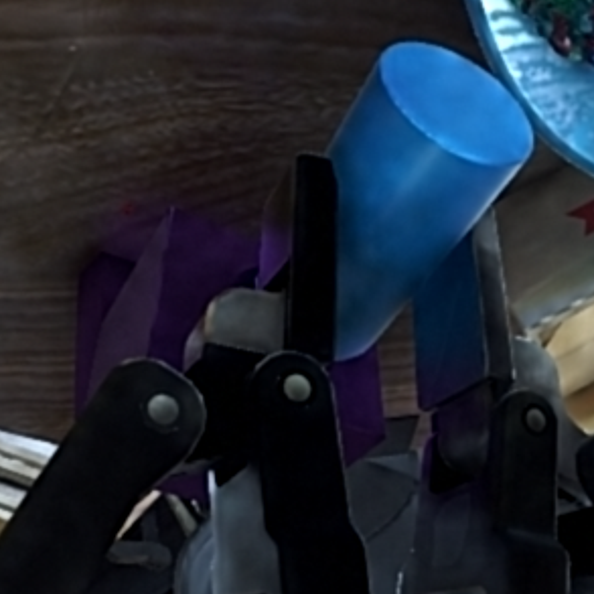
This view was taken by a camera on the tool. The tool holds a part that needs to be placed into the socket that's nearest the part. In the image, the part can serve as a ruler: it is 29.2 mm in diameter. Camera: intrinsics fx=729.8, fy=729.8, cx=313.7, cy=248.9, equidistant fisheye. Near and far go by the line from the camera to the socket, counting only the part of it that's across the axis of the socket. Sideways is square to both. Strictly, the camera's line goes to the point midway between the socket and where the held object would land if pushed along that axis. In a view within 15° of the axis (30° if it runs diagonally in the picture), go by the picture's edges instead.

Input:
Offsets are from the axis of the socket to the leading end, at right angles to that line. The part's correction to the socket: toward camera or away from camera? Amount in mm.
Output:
Away from camera, 6.4 mm.
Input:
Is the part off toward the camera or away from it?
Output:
toward
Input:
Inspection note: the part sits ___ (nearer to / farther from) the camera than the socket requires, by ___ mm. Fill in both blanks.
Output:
Nearer to, 6.4 mm
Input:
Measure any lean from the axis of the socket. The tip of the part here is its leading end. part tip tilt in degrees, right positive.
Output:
5
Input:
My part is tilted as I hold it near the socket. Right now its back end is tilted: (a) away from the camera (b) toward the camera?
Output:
b
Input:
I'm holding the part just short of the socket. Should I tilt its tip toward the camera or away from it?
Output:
Toward the camera.
